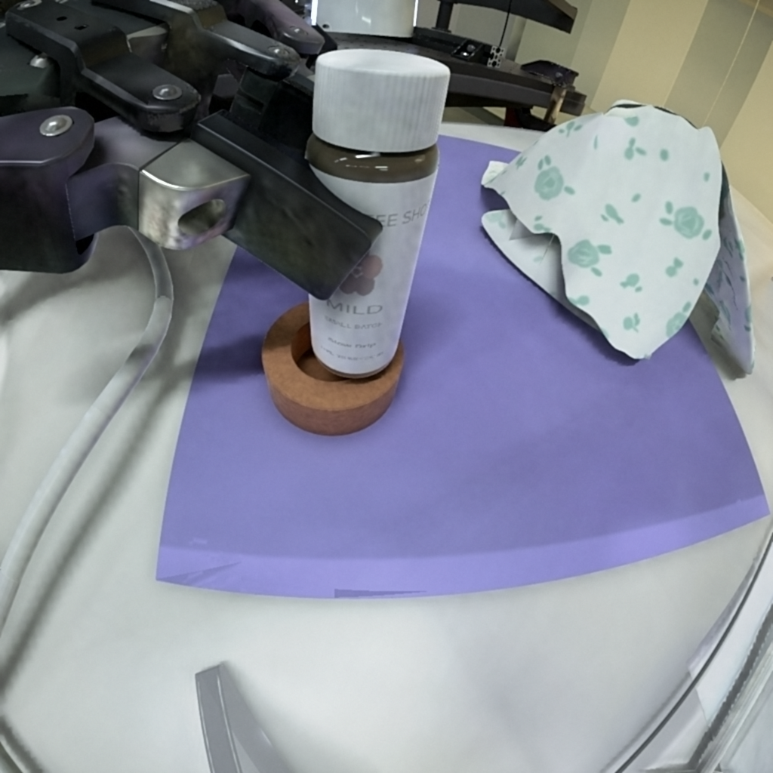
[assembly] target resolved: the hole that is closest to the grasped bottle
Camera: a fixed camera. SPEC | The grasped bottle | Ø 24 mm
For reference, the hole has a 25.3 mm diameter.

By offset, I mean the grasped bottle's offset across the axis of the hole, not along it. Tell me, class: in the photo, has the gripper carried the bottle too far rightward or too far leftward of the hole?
It has carried it too far rightward.
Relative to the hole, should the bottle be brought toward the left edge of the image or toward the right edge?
It should be brought toward the left edge.
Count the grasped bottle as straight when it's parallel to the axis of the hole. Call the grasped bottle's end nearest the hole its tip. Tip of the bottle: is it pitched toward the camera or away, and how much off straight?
Away, 2°
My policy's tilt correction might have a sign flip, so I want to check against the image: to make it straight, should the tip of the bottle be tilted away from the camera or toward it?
The tip should be tilted toward the camera.
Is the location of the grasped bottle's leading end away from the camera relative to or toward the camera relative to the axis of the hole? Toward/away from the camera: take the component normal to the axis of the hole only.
Toward
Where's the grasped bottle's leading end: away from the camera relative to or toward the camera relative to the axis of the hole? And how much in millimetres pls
Toward, 3 mm
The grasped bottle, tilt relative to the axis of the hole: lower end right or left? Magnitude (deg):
Right, 1 deg
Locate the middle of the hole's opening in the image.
(333, 346)
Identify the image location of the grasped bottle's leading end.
(354, 345)
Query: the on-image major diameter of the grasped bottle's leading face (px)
81 px
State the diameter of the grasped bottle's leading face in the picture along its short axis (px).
65 px
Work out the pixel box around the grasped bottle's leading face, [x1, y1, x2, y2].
[313, 315, 394, 380]
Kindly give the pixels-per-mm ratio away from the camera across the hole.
2.6
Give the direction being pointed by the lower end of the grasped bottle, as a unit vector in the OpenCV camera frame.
[-0.12, 0.52, 0.85]
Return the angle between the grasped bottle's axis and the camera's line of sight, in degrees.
37 deg
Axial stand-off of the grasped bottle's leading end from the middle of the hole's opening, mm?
4 mm
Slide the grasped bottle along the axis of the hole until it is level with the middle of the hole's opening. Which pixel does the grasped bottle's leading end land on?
(353, 354)
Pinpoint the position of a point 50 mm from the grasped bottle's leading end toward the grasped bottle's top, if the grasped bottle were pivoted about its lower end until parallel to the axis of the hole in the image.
(371, 186)
